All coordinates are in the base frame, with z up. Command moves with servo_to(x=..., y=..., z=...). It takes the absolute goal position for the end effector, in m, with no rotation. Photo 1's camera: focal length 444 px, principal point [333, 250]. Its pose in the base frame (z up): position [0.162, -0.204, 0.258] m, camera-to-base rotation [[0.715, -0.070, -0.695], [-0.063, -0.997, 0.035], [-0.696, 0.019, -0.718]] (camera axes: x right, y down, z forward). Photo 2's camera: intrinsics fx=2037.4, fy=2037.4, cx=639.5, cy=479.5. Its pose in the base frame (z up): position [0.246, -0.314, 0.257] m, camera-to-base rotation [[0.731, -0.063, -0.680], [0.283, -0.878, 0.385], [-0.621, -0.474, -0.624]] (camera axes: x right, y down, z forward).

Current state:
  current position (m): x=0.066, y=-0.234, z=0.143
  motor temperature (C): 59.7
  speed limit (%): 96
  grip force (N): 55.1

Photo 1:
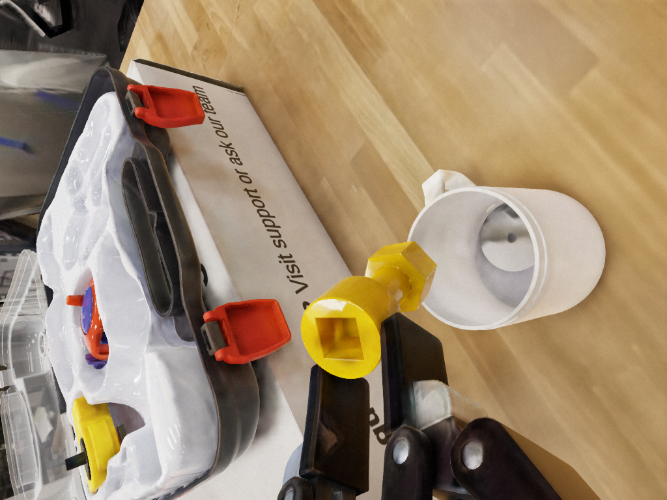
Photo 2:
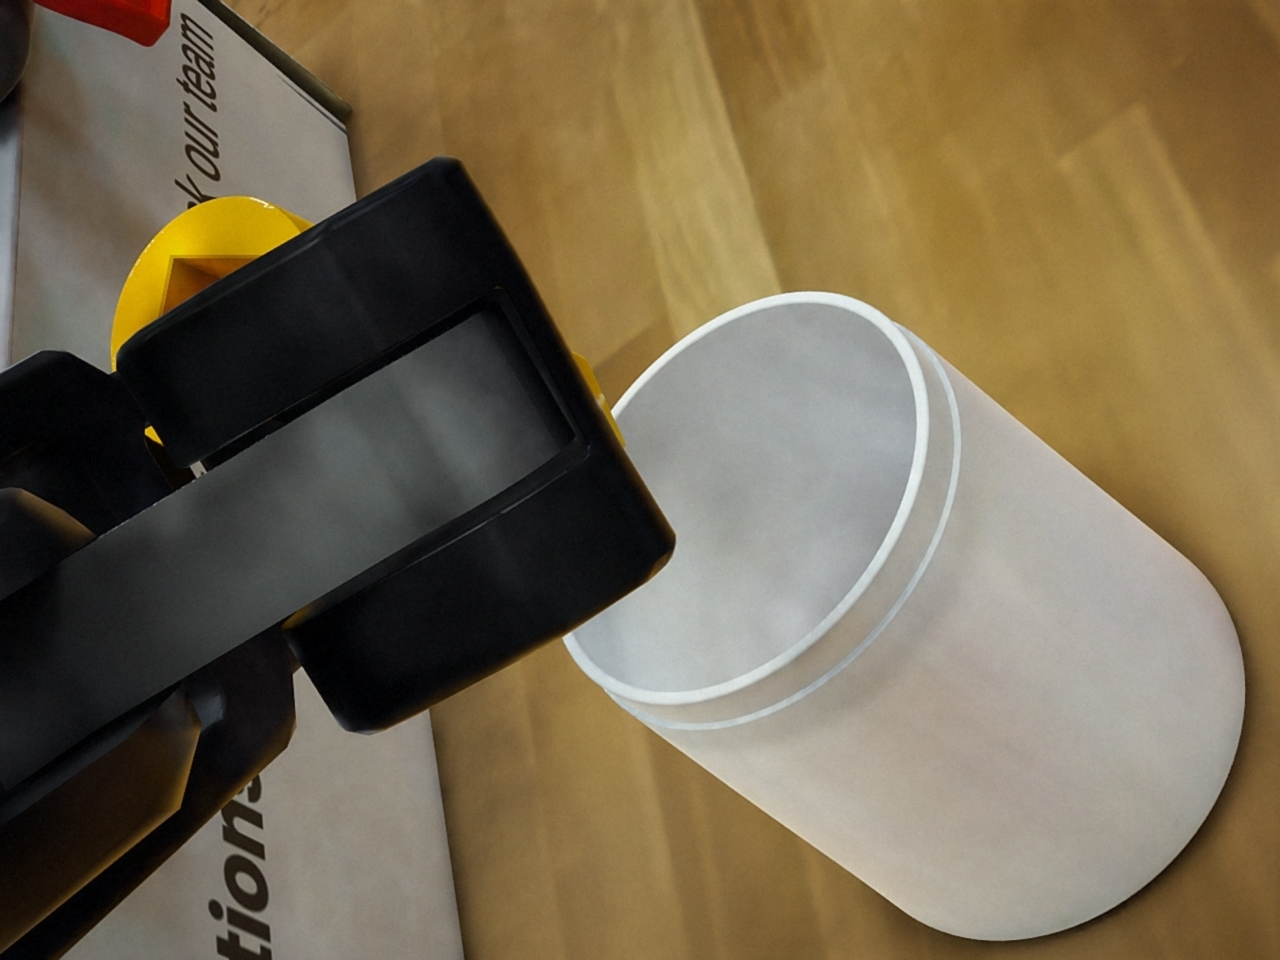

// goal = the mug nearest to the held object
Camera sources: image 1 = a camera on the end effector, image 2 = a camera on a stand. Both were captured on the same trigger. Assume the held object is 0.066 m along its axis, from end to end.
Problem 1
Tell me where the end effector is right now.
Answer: x=0.066, y=-0.234, z=0.143
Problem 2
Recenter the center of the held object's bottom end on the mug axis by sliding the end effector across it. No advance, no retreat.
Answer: servo_to(x=0.084, y=-0.231, z=0.143)
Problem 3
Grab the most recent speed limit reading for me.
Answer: 96%
